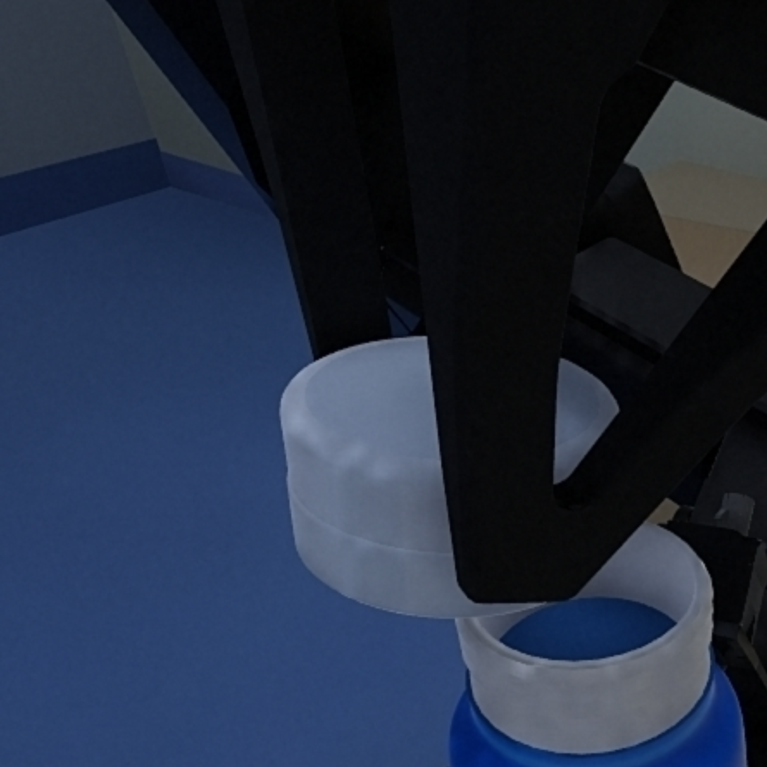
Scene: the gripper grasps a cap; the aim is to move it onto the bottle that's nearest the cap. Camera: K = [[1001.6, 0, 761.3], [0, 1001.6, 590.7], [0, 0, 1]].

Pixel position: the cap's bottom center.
[460, 530]

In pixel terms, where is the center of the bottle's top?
[584, 584]

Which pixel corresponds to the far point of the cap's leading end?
[455, 458]

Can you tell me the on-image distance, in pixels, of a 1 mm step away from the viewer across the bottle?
4.6

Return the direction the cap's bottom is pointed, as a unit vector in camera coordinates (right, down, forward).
[-0.15, 0.82, 0.56]

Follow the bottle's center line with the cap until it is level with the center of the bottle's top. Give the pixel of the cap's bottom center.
[467, 565]

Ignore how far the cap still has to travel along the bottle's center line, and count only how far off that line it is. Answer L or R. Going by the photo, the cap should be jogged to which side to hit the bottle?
R

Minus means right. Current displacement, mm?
15.3 mm

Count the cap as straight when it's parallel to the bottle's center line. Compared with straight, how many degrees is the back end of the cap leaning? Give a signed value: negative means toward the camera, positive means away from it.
+3°

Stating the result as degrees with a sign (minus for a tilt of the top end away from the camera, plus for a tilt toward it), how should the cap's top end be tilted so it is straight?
+3°

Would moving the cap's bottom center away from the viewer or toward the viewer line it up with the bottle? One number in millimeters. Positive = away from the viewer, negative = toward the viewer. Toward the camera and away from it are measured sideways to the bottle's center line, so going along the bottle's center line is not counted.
-7.7

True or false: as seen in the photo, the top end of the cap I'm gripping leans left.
False

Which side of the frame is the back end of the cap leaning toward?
Right
